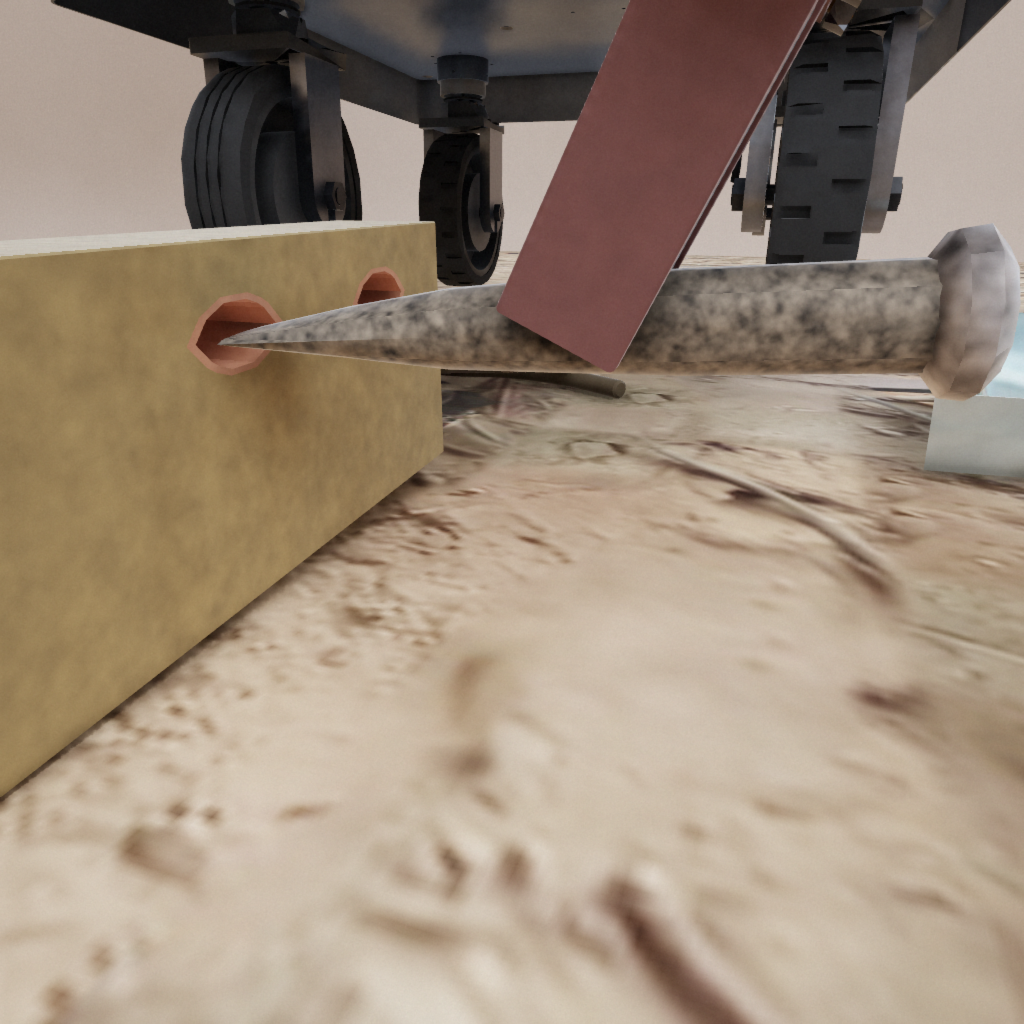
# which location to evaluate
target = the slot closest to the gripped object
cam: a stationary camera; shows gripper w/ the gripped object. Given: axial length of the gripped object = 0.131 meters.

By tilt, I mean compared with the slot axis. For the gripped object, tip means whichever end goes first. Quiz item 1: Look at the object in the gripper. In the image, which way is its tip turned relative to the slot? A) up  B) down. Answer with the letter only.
B
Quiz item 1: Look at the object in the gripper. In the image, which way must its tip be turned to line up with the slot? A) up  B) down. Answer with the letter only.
A
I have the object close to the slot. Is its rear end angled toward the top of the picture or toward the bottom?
Top
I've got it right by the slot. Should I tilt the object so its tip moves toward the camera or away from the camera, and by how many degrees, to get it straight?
Tip away from the camera, 3°
